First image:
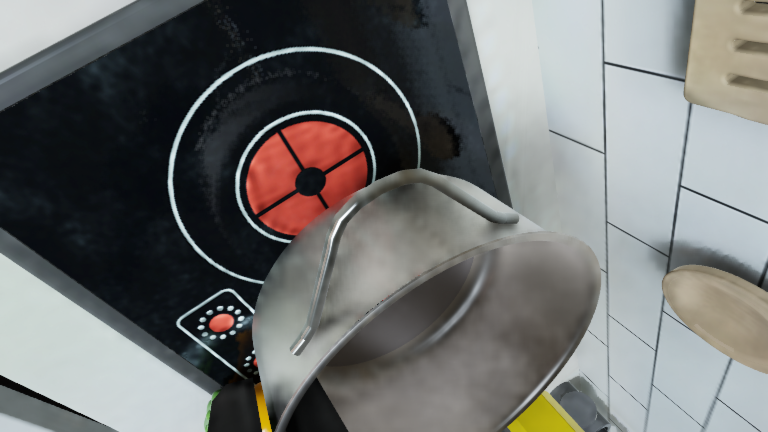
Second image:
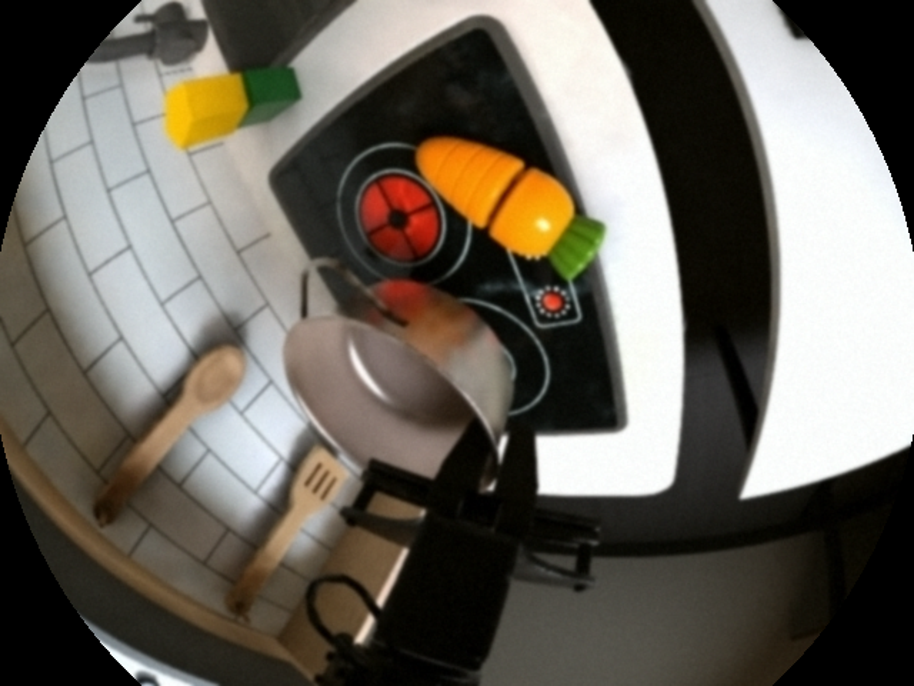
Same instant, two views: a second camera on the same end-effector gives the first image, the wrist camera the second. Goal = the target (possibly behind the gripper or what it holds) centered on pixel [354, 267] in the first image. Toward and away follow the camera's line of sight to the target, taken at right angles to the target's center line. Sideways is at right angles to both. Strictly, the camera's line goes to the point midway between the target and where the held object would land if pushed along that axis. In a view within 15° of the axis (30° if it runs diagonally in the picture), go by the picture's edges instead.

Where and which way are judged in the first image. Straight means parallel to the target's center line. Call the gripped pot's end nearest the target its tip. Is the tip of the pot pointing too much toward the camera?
Yes
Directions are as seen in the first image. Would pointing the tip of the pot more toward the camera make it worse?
Yes
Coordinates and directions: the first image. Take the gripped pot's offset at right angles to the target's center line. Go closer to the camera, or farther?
Farther.
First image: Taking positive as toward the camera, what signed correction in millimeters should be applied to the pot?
-19.9 mm
